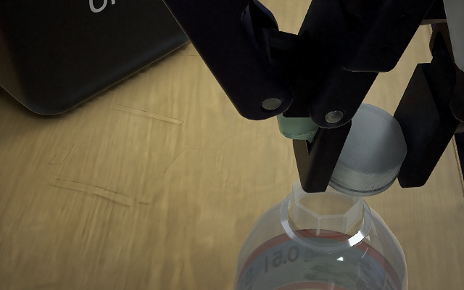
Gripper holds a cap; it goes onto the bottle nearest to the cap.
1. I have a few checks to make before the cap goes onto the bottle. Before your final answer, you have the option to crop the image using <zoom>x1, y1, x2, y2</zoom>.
<zoom>230, 50, 460, 280</zoom>
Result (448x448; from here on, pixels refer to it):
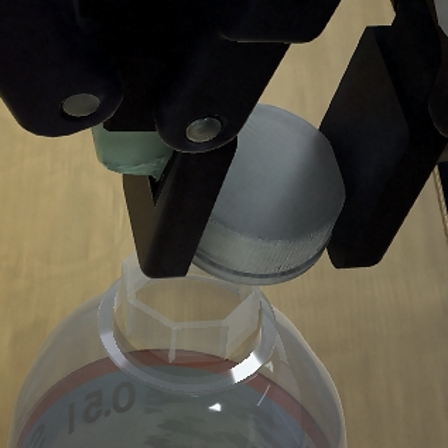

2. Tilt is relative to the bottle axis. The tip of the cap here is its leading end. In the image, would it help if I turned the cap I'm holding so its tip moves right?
Yes

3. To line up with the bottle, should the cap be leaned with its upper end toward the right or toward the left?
Its upper end should be leaned toward the left.

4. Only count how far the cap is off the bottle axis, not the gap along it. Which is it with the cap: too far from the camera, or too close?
Too far from the camera, 7.6 mm.

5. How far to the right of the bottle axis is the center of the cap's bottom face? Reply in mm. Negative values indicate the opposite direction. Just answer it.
7.5

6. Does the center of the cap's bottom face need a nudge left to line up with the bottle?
Yes

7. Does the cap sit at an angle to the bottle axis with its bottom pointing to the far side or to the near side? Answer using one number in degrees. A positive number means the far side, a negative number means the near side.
11

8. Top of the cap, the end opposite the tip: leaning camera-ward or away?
Camera-ward
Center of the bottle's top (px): (190, 277)
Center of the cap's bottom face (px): (243, 210)
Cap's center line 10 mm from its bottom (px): (258, 176)
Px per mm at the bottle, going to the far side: 4.3
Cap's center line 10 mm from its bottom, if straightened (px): (249, 165)
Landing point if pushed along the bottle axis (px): (238, 250)
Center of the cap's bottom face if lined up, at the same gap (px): (194, 238)
